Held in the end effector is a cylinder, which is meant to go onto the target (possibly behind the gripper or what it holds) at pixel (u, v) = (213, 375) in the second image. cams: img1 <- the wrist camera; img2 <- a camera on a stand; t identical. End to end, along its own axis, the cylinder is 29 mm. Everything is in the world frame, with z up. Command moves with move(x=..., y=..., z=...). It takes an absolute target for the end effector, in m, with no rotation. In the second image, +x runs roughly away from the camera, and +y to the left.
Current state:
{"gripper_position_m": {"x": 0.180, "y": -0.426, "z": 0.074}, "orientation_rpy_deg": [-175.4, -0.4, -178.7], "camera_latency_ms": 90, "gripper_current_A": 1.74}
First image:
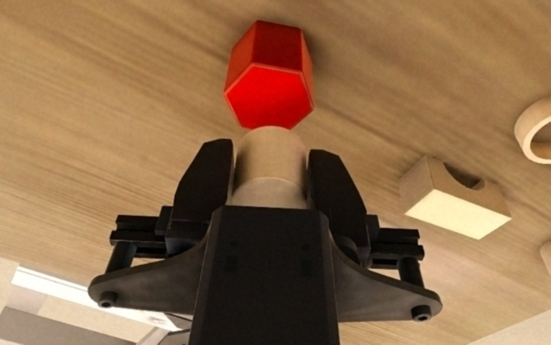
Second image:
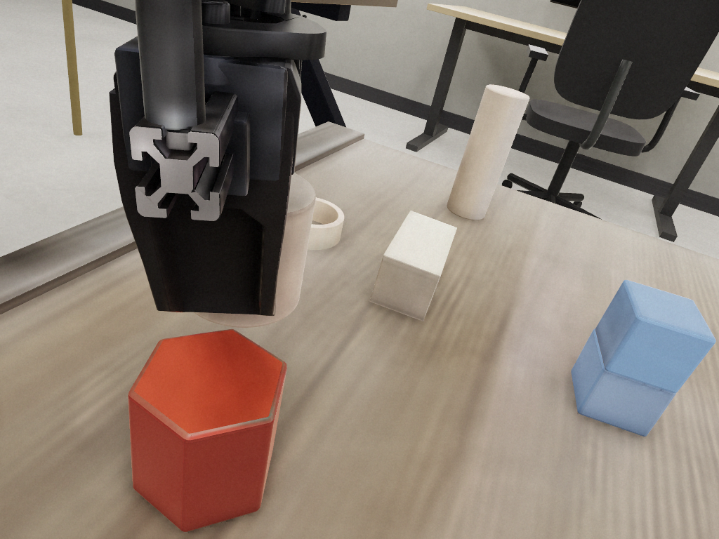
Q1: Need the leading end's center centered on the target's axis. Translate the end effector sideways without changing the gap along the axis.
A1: move(x=0.178, y=-0.421, z=0.074)
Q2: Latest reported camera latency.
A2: 90 ms
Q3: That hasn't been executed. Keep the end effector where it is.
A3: move(x=0.180, y=-0.426, z=0.074)
